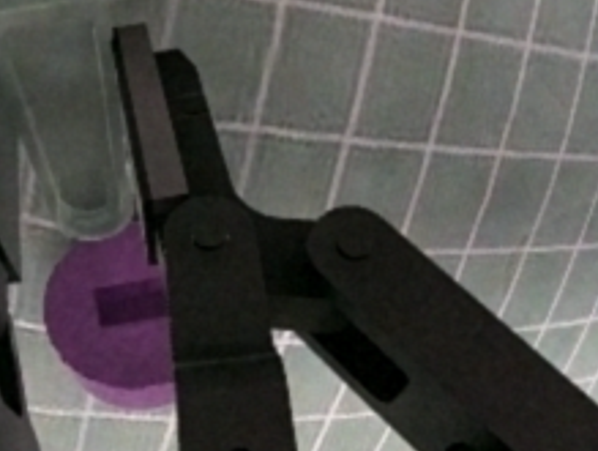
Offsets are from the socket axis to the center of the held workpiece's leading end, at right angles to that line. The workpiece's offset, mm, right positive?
-5.4 mm
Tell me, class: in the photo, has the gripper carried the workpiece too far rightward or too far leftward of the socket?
It has carried it too far leftward.
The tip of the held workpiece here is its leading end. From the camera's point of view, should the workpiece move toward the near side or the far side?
Toward the near side.
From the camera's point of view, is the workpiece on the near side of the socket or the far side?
The far side.
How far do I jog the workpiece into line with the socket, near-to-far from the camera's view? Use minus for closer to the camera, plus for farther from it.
-9.0 mm
